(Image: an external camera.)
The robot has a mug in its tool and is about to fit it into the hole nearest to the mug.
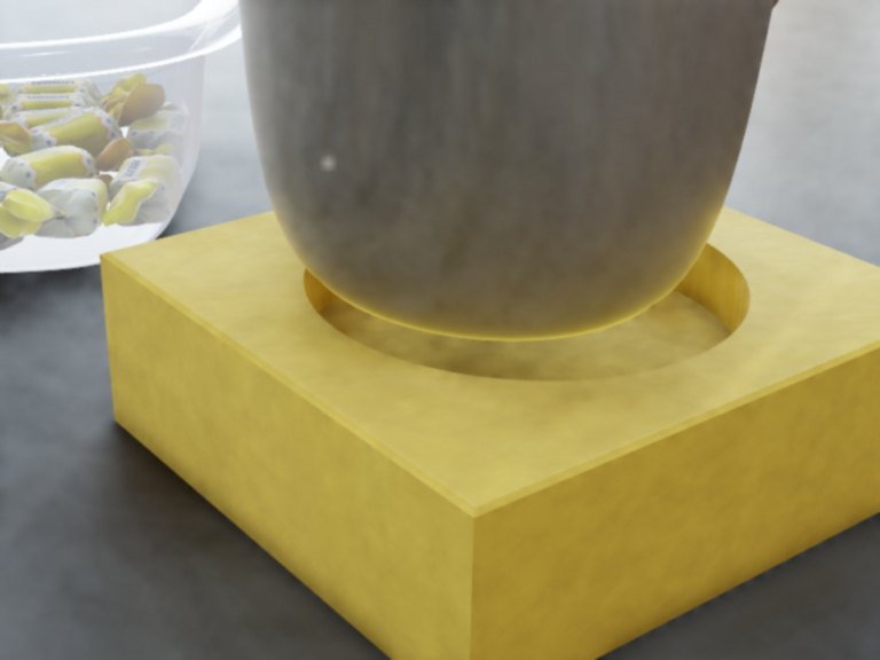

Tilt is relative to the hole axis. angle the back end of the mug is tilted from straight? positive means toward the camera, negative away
+3°
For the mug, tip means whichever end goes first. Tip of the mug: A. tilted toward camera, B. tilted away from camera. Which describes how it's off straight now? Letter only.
B
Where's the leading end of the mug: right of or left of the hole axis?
left
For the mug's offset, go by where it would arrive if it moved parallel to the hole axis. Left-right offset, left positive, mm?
6.9 mm
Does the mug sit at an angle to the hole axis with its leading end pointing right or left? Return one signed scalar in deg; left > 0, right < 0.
2
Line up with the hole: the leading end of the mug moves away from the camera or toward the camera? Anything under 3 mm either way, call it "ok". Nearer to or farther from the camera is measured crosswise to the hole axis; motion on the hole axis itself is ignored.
ok
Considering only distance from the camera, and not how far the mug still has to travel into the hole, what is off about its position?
It is too close to the camera
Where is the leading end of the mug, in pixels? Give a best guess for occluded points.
[487, 256]
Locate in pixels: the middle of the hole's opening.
[525, 277]
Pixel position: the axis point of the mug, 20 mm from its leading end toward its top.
[494, 151]
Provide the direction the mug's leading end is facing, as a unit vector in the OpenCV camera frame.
[-0.05, 0.88, 0.48]
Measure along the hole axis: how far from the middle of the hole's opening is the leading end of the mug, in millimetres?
4.4 mm
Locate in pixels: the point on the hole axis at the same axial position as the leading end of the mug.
[526, 254]
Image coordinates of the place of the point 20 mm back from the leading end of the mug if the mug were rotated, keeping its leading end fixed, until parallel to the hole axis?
[490, 149]
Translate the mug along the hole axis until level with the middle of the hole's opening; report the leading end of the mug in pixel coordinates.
[486, 279]
